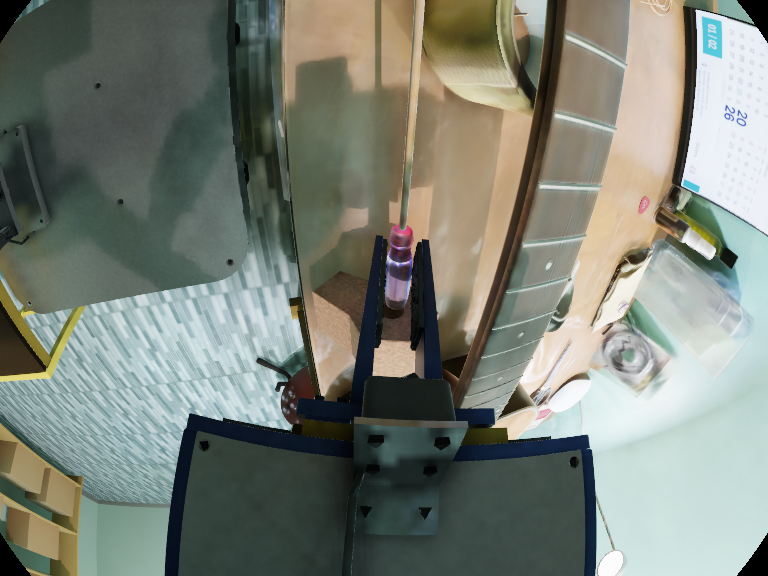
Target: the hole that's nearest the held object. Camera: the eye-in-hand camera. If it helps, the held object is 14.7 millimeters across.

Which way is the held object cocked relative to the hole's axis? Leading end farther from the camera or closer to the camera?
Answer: Farther

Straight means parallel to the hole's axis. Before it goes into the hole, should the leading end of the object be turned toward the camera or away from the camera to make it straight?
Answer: toward

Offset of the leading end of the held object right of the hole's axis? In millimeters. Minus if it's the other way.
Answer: 2

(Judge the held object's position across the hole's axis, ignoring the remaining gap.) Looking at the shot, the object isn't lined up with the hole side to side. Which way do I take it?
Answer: Left

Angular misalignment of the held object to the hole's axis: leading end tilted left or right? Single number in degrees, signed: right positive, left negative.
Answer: -1

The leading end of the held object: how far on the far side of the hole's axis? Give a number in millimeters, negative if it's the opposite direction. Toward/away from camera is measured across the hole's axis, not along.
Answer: 6

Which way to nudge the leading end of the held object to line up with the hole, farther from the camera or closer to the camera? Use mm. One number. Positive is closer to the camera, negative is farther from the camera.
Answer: 6

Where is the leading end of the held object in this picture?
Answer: [395, 303]

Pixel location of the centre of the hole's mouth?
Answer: [391, 310]

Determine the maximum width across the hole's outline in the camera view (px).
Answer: 25 px

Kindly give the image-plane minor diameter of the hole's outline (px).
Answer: 17 px

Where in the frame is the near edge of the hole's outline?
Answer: [391, 319]

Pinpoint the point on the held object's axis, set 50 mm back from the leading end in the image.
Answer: [401, 239]

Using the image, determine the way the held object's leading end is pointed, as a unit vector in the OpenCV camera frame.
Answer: [-0.03, 0.70, 0.71]

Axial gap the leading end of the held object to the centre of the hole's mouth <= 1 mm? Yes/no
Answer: Yes

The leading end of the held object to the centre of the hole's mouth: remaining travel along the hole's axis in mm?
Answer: 1 mm

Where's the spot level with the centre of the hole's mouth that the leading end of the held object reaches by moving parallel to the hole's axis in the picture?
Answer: [395, 304]

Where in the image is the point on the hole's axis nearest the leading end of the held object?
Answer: [391, 309]

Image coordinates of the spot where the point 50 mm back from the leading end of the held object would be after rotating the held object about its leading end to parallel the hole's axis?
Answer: [399, 233]
